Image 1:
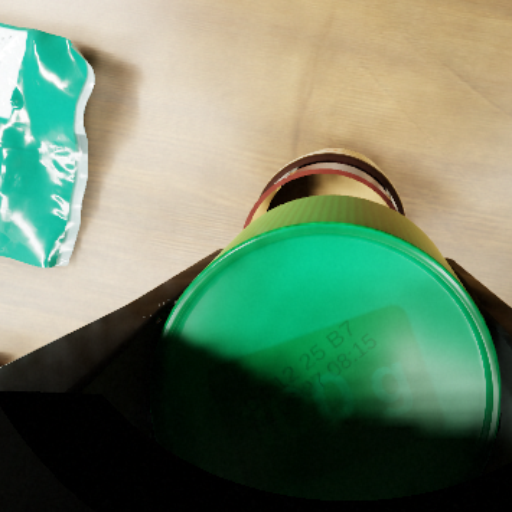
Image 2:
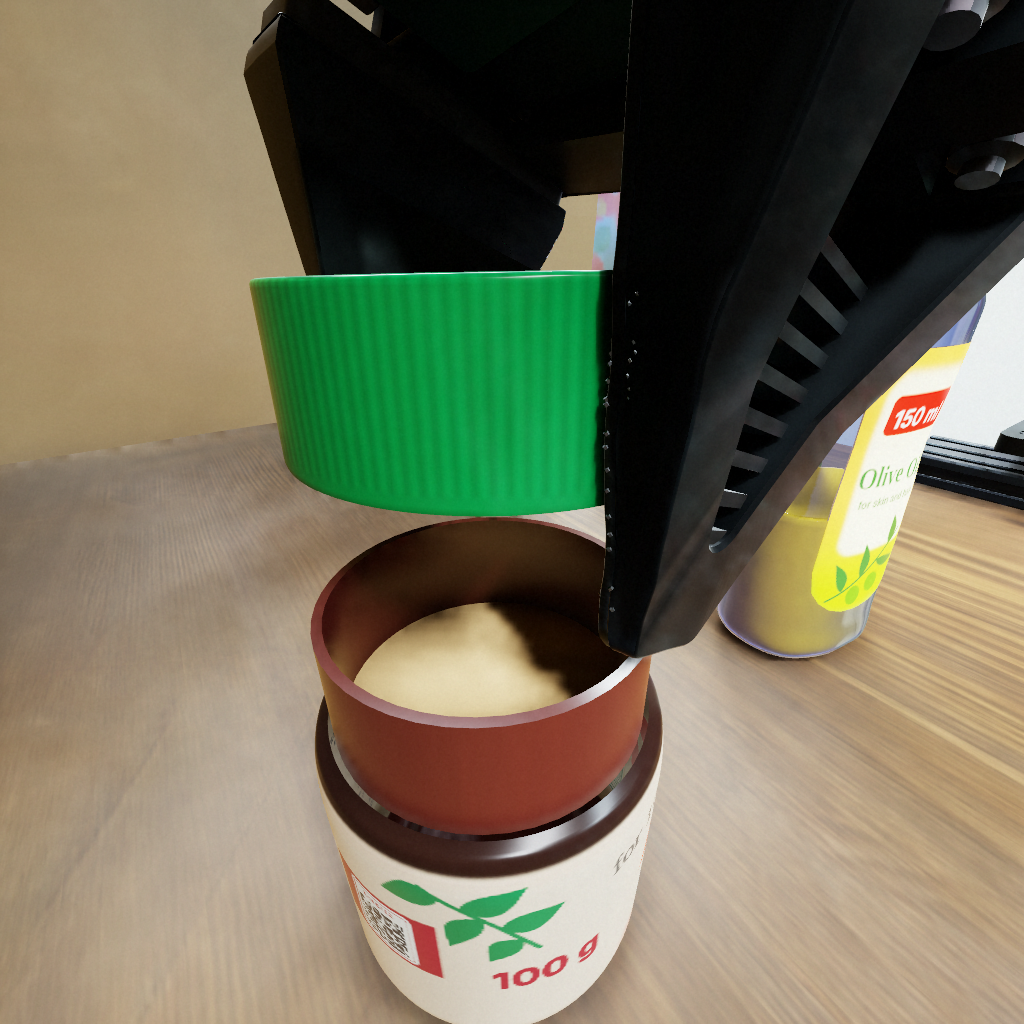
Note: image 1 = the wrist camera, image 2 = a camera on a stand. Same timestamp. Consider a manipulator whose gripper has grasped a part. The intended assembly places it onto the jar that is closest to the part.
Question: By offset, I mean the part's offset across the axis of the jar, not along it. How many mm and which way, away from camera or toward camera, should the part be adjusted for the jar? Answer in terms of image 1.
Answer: 7.2 mm toward the camera.

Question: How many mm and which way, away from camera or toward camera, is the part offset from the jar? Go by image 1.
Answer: 7.2 mm away from the camera.

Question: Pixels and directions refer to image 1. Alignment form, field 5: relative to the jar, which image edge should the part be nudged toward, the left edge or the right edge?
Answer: Left edge
